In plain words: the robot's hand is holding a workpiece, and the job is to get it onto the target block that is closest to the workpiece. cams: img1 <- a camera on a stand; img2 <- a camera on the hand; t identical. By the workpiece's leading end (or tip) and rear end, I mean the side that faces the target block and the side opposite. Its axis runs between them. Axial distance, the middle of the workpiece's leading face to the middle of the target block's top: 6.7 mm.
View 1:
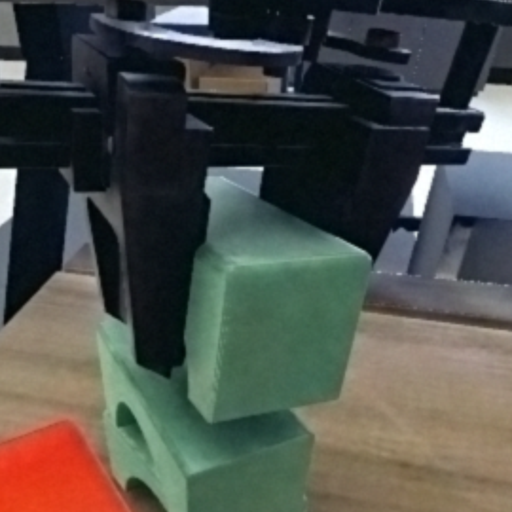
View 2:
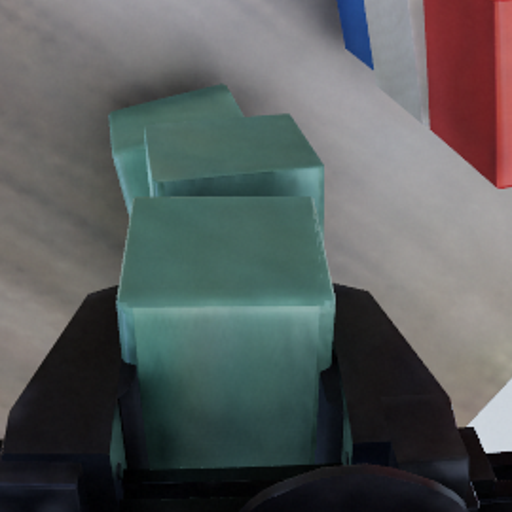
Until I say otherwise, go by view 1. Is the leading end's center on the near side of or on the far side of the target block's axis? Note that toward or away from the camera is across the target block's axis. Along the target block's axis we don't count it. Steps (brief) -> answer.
View 1: leading end at (211, 343), target block at (193, 371)
View 2: leading end at (225, 345), target block at (244, 323)
Let g be the gap along the axis, d the offset away from view 1's camera, and s the offset to the right in view 1
s ≈ 4.2 mm
In view 1 it looks 6.3 mm out along the axis: 0.8 g + 0.61 d - 0.01 s = 6.3
In view 2 it looks -4.4 mm across the axis (right is positive): -0.62 d - 0.79 s = -4.4
Solving: g = 6.6 mm, d = 1.7 mm
Answer: Far side
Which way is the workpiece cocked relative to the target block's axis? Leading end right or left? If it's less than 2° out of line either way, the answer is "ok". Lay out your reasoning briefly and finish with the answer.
Leading end at (211, 343)
30 mm back along its center line: (223, 210)
If it were straight, that would be at (213, 216)
The difference has a component of 9.8 px right
At about 5.03 px/mm, that's 9.8 / 5.03 = 1.9 mm
Its rear end leans asin(1.9 / 30) = 4° that way, so its leading end points left
Answer: Left
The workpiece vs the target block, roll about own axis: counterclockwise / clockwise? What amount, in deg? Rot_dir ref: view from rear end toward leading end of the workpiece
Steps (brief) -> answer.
Across its leading end, its midline runs from (152, 352) to (266, 335)
Matched to the target block, that would run from (153, 352) to (265, 335)
So it's rolled about 1° clockwise
Answer: 1° clockwise
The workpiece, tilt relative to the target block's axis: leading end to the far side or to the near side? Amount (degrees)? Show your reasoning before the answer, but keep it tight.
If it were straight, the workpiece would be seen about 56° from end-on
It's seen about 63° from end-on
Its rear end leans 63 - 56 = 7° to the far side, so its leading end points to the near side
Answer: 7° to the near side
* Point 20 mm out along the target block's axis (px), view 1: (192, 296)
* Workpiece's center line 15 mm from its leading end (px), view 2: (228, 401)
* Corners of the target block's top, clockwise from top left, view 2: (152, 181), (325, 166), (319, 438), (176, 455)
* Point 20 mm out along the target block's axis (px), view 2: (264, 385)
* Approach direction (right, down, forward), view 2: [-0.16, -0.43, 0.89]
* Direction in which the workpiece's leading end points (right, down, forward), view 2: [-0.06, -0.52, 0.85]
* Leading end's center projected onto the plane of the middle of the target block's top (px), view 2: (220, 325)
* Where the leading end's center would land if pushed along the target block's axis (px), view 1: (211, 366)
